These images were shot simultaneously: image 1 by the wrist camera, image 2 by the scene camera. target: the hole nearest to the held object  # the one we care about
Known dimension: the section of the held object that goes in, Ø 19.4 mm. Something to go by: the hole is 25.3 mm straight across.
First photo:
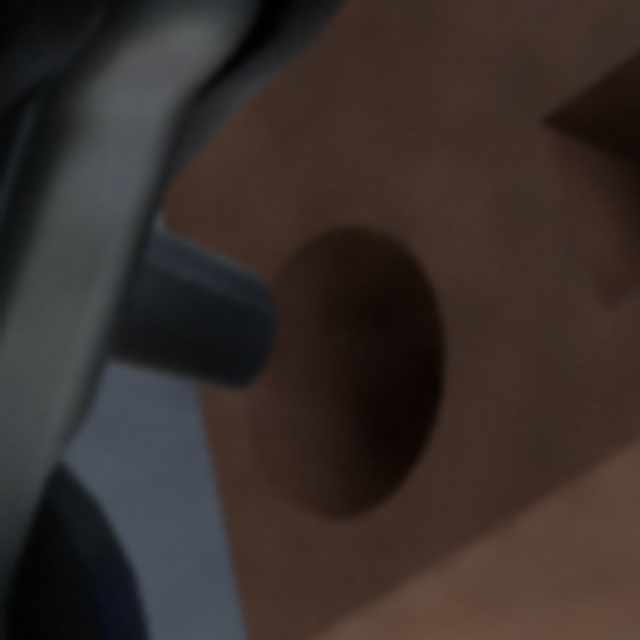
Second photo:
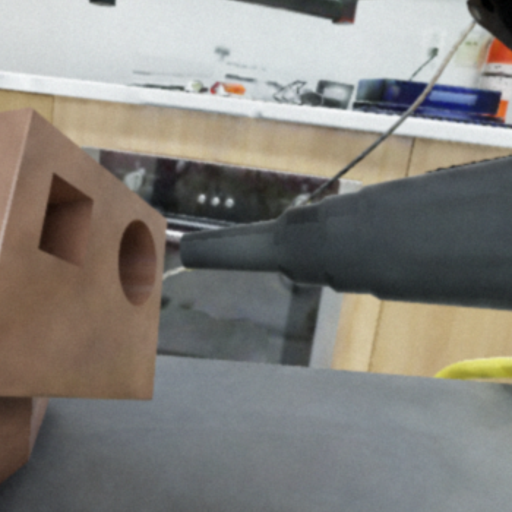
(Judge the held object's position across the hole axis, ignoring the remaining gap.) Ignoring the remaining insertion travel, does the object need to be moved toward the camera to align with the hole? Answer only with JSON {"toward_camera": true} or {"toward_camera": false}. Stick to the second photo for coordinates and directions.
{"toward_camera": false}
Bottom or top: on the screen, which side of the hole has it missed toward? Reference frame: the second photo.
top
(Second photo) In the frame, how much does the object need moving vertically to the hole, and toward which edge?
3 mm, toward the bottom edge
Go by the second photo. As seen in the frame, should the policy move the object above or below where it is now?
Below
